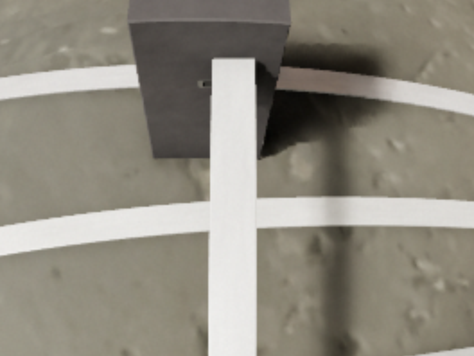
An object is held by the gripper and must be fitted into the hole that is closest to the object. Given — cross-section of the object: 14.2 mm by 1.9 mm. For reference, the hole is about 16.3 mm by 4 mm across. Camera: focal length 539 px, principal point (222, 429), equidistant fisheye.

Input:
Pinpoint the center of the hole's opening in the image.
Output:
(225, 84)
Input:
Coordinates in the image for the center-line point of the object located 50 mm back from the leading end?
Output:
(233, 192)
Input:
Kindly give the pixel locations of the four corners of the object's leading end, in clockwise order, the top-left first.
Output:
(212, 59), (255, 58), (255, 61), (212, 62)
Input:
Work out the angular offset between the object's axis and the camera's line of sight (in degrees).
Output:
55 degrees
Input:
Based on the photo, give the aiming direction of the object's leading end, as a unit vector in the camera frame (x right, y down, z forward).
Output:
[0.01, -1.00, -0.08]
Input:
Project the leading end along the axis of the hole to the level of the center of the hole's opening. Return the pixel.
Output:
(233, 58)
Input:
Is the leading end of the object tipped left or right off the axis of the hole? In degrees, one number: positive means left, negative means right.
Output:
-1
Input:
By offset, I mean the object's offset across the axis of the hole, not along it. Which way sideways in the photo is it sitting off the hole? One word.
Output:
right
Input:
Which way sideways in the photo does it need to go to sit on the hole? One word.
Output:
left
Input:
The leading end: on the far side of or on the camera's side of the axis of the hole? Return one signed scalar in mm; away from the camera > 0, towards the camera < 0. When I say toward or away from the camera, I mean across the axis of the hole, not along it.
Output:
-15.7
